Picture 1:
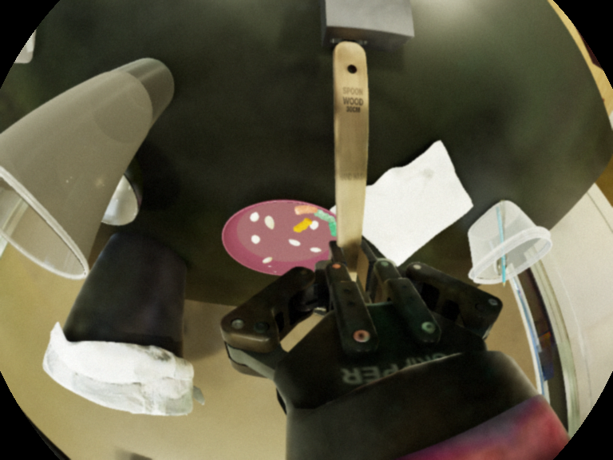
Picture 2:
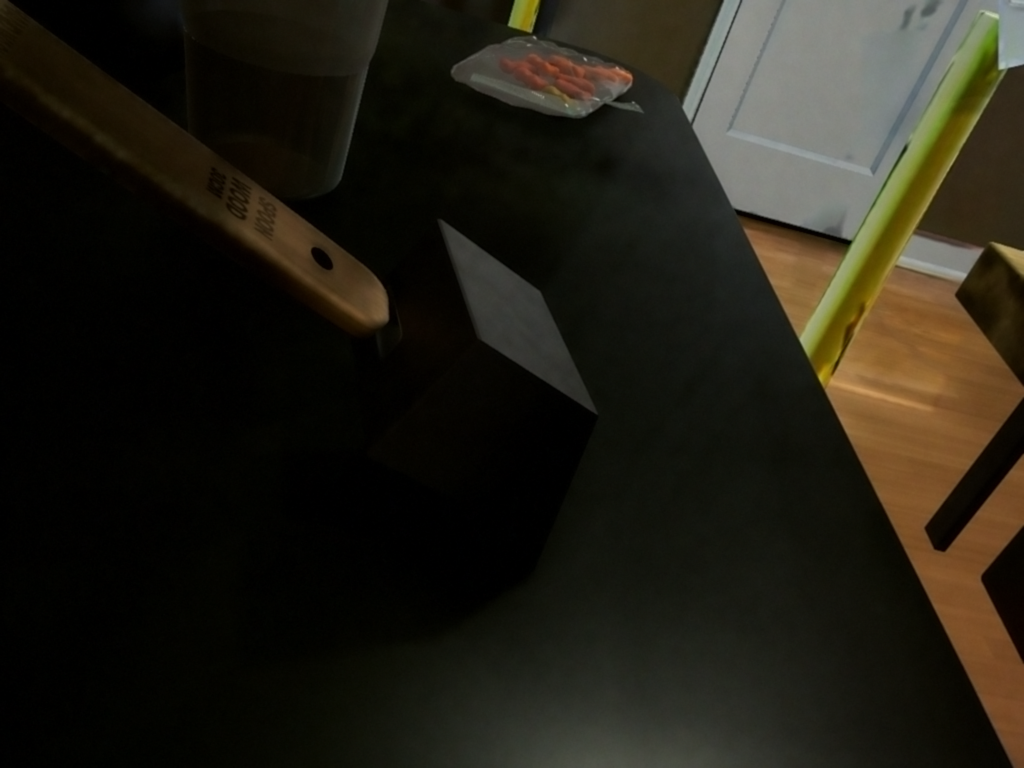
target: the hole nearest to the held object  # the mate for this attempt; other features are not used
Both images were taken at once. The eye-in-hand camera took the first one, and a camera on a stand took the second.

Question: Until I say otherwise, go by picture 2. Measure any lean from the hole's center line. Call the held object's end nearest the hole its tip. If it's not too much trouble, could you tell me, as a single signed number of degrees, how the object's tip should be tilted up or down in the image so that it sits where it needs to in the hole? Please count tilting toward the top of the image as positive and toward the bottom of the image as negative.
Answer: +4°

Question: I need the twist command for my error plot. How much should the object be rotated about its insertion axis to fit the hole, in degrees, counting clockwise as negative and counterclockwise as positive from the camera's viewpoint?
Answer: 8°

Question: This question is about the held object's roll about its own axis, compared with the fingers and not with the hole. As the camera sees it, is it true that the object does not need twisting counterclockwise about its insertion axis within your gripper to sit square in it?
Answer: No

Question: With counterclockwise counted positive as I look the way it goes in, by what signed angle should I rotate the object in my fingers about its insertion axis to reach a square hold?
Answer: 8°

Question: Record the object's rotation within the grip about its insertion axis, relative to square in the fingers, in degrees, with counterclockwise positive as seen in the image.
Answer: -8°

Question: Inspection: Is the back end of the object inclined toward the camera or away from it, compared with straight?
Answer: The back end is inclined 2° toward the camera.

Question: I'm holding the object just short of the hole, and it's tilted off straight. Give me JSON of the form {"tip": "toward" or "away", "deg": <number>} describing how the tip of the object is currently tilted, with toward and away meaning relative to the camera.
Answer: {"tip": "away", "deg": 2}

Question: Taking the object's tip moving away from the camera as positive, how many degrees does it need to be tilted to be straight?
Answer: -2°
